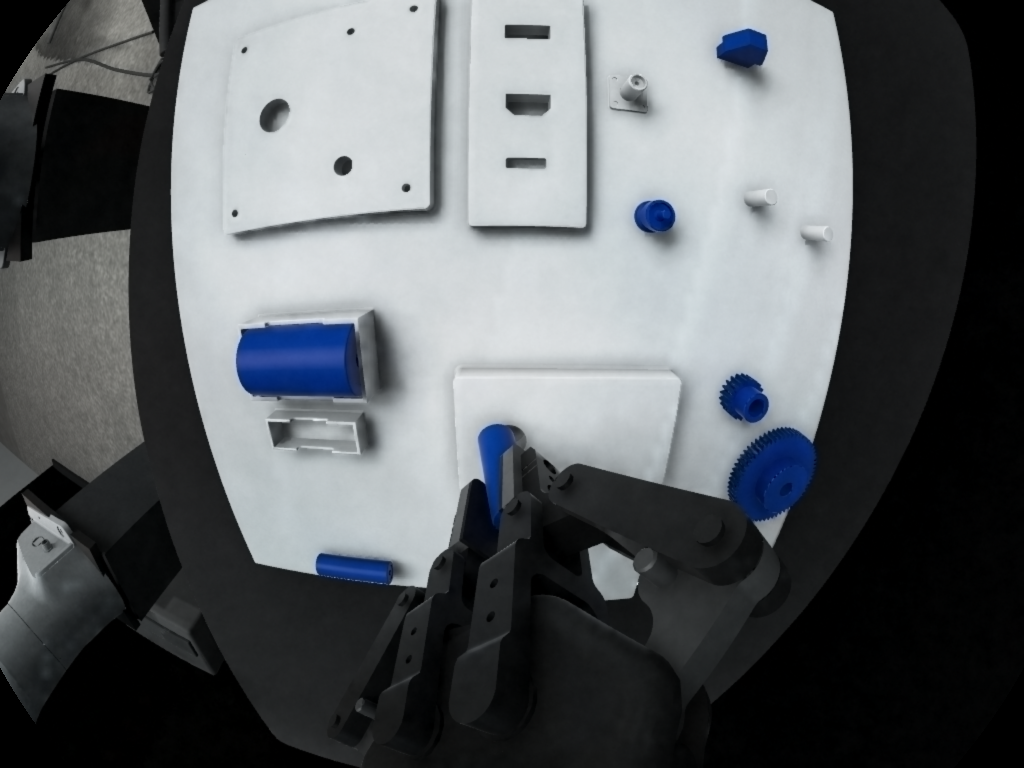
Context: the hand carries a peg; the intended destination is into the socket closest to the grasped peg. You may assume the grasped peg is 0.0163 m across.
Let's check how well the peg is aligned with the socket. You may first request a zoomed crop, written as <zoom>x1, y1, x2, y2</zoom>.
<zoom>440, 370, 540, 470</zoom>
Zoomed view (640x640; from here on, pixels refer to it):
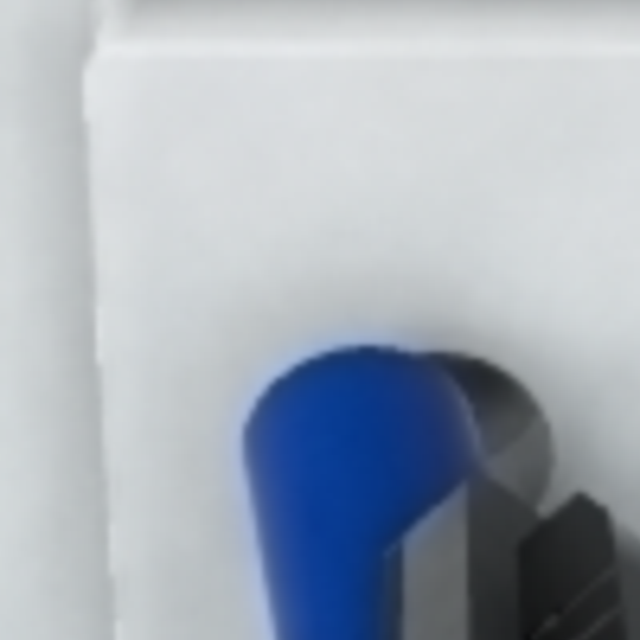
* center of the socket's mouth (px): (437, 457)
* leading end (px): (356, 437)
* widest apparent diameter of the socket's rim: 232 px
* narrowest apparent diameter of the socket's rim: 202 px
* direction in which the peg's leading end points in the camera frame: [-0.17, -0.49, 0.86]
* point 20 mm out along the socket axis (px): (435, 602)
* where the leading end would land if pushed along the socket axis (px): (359, 400)
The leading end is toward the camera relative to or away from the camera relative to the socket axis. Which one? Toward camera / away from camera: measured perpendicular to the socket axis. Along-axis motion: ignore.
toward
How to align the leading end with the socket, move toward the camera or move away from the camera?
away
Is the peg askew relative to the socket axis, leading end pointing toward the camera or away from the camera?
toward
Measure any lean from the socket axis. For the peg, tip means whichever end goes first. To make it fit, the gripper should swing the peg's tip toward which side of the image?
Right
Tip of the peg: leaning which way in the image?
Left
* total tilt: 14°
